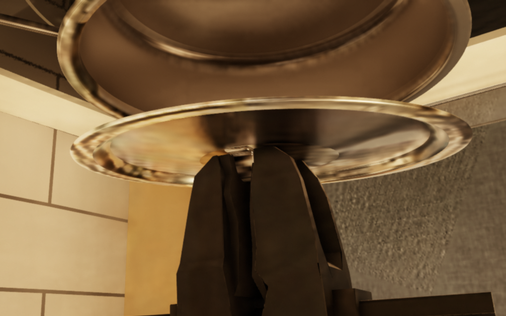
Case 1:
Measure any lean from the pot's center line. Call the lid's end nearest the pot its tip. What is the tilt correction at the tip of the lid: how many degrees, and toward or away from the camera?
6° away from the camera
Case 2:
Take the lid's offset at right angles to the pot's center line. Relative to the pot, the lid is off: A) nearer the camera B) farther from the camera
B
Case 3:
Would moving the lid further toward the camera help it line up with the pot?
Yes
